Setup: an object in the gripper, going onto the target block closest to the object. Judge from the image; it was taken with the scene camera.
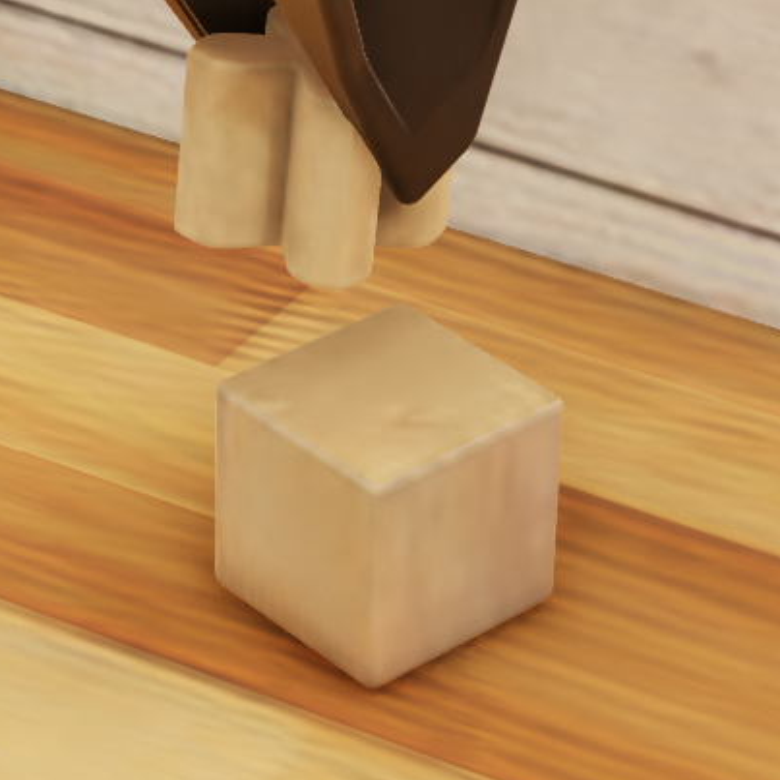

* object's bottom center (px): (310, 233)
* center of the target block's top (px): (390, 387)
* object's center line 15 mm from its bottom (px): (321, 120)
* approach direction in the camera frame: [-0.07, 0.84, 0.54]
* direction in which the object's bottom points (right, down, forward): [-0.13, 0.88, 0.46]
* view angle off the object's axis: 65°
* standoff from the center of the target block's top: 11.8 mm
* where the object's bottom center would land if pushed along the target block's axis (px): (308, 316)
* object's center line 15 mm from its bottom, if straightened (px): (312, 124)
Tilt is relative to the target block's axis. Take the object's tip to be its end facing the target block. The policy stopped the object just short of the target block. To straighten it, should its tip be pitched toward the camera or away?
Its tip should be pitched away from the camera.
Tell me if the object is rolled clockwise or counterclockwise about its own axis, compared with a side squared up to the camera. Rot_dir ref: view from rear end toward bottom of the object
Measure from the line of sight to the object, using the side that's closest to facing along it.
clockwise
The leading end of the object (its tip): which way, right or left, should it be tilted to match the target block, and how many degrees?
Right, 4°
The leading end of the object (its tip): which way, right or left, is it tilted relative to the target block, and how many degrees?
Left, 4°
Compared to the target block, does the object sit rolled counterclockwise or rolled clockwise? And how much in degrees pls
counterclockwise, 16°
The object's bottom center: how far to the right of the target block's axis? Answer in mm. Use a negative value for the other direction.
-10.0
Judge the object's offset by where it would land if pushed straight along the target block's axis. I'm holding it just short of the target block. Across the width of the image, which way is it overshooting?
To the left.
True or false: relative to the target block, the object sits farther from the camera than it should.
True
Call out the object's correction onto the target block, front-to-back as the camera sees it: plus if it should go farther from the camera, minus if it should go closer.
-15.7 mm
